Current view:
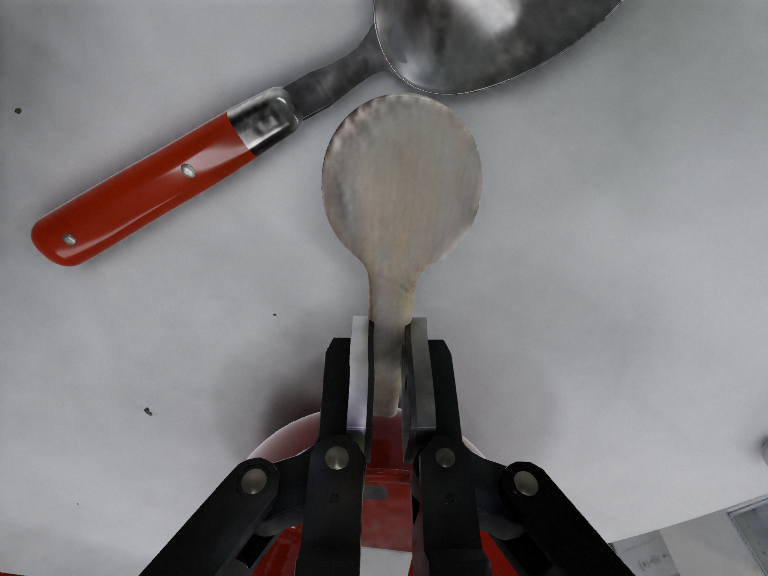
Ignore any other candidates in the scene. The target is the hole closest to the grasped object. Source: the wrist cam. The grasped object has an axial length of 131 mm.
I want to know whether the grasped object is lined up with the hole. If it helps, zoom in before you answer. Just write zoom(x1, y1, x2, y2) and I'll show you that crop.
zoom(280, 270, 540, 530)
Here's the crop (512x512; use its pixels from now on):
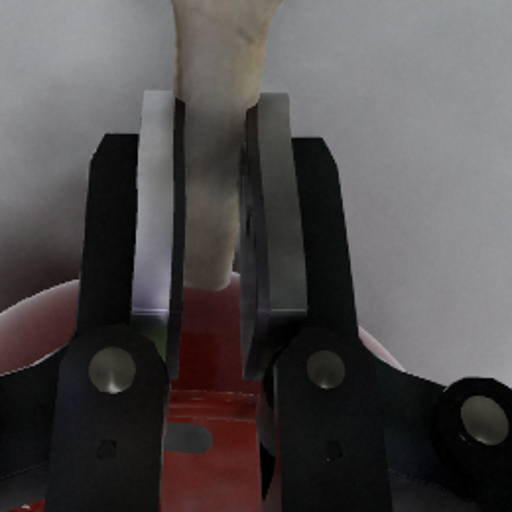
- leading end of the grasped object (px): (195, 278)
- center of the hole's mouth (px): (179, 437)
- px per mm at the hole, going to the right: 4.5
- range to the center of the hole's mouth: 22.1 cm
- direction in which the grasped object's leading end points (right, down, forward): [-0.05, 0.64, 0.77]
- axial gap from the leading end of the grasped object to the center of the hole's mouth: 44.9 mm
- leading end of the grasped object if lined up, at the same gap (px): (190, 317)
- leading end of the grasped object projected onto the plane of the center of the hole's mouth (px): (184, 399)
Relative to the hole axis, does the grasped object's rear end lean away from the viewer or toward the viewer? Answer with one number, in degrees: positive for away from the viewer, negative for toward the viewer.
-13
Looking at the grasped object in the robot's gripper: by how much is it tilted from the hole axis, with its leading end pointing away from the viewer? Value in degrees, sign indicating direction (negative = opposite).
+13
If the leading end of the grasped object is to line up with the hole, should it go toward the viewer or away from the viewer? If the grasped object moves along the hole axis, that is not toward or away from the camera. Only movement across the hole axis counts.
toward
